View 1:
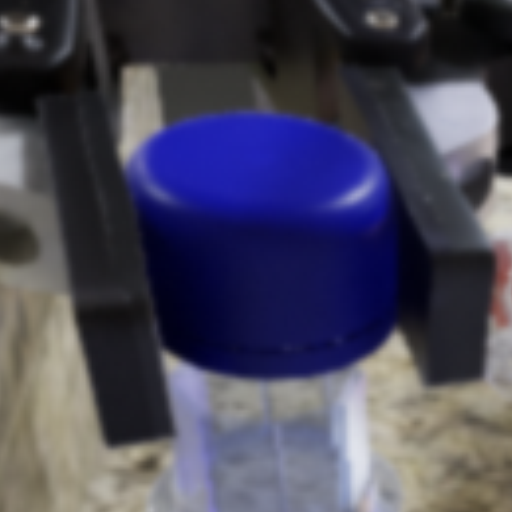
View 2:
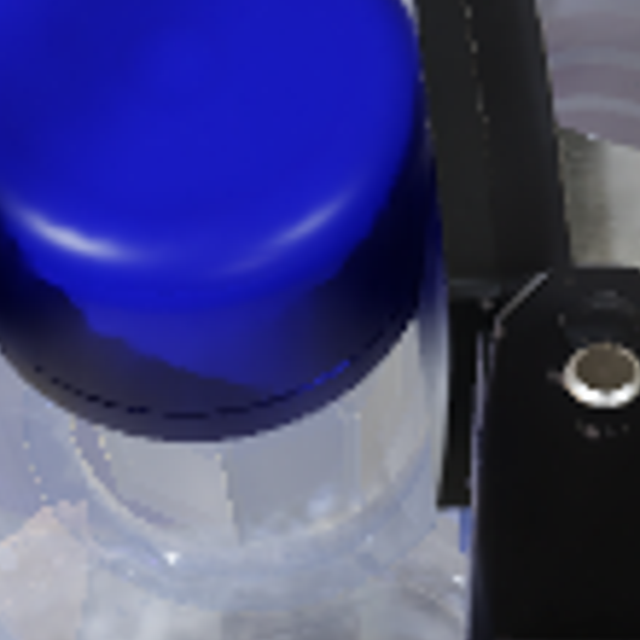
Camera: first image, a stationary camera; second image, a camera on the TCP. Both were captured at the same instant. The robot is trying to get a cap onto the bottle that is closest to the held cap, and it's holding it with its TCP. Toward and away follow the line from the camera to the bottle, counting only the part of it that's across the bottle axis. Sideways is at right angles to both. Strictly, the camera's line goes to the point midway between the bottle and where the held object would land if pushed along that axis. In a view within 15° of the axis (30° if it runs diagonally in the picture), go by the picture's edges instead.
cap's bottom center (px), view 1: (274, 312)
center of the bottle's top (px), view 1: (266, 376)
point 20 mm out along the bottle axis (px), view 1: (250, 229)
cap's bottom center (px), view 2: (199, 241)
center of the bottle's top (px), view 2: (234, 297)
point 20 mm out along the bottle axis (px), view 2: (215, 162)
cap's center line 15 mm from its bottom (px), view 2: (180, 113)
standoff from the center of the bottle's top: 9 mm
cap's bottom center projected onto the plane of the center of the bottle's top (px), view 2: (208, 297)
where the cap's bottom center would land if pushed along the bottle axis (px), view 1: (280, 375)
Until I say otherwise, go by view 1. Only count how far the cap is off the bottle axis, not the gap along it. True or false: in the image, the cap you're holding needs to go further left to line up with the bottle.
True
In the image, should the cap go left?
Yes
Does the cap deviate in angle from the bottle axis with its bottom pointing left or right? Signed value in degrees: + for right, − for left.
-1
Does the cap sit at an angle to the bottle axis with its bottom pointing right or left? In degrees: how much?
1 degree left
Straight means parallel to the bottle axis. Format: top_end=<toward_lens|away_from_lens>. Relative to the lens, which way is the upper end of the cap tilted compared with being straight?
top_end=toward_lens
